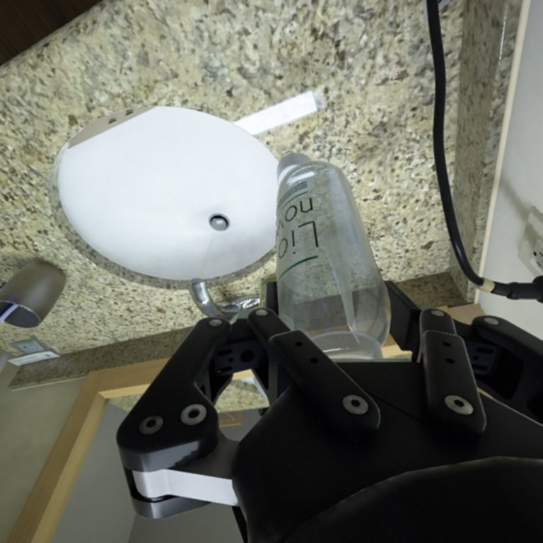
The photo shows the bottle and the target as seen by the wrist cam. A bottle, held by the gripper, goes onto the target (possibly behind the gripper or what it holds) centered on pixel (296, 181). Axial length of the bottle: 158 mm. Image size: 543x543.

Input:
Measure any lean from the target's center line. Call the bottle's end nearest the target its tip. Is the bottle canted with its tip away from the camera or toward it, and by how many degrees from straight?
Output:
Tip toward the camera, 4°
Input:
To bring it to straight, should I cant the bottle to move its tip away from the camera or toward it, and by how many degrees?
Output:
Tip away from the camera, 4°
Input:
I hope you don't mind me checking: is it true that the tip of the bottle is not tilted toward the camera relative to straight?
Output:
No
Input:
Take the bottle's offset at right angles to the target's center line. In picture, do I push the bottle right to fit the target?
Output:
No
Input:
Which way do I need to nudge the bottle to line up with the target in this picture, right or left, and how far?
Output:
Left, 12.7 mm
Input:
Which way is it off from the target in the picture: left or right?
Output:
Right
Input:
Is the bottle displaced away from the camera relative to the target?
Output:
No
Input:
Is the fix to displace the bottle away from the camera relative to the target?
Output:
Yes
